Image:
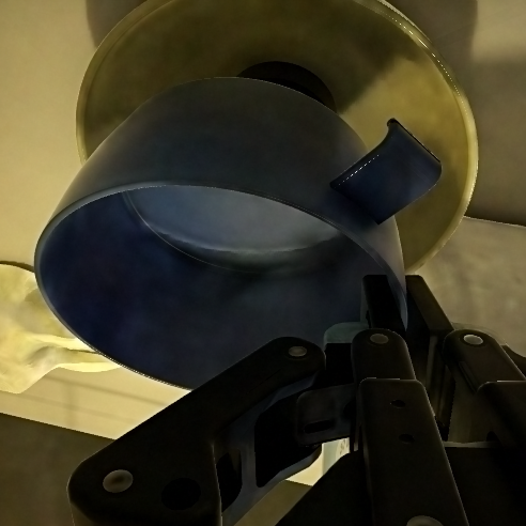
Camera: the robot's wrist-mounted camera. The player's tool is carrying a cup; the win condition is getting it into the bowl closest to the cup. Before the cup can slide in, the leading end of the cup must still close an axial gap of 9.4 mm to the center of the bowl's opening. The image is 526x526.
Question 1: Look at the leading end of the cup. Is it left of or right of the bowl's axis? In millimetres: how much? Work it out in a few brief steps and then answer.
Leading end at (246, 191), bowl at (270, 181)
Gap along the axis ≈ 9.4 mm
Pushed straight in, it lands at (250, 174)
Its miss has a component of 20.3 px left
Scale that way ≈ 2.79 px/mm
Offset = 20.3 / 2.79 = 7.3 mm
Answer: left, 7.3 mm

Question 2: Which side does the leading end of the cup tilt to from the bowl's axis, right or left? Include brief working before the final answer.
Leading end at (246, 191)
50 mm back along its center line: (221, 309)
If it were straight, that would be at (217, 301)
The difference has a component of 5.3 px right
At about 3.46 px/mm, that's 5.3 / 3.46 = 1.5 mm
Its back end leans asin(1.5 / 50) = 2° that way, so its leading end points left
Answer: left

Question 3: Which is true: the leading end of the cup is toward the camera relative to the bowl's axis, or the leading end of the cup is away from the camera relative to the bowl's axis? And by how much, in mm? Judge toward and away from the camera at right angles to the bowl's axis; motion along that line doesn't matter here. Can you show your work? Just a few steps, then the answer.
Leading end at (246, 191), bowl at (270, 181)
Gap along the axis ≈ 9.4 mm
Pushed straight in, it lands at (250, 174)
Its miss has a component of 1.9 px toward the camera
Scale that way ≈ 2.2 px/mm
Offset = 1.9 / 2.2 = 0.9 mm
Answer: toward, 0.9 mm

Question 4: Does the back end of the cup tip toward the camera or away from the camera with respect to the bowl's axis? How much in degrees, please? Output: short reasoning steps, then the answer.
If it were straight, the cup would be seen about 40° from end-on
It's seen about 44° from end-on
Its back end leans 44 - 40 = 4° away from the camera, so its leading end points toward the camera
Answer: away, 4°
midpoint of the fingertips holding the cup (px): (388, 304)
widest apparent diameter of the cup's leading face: 267 px
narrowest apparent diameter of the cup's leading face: 193 px
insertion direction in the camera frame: [0.13, -0.73, 0.67]
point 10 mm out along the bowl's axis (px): (266, 199)
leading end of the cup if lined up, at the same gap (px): (266, 198)
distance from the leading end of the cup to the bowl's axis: 7.3 mm
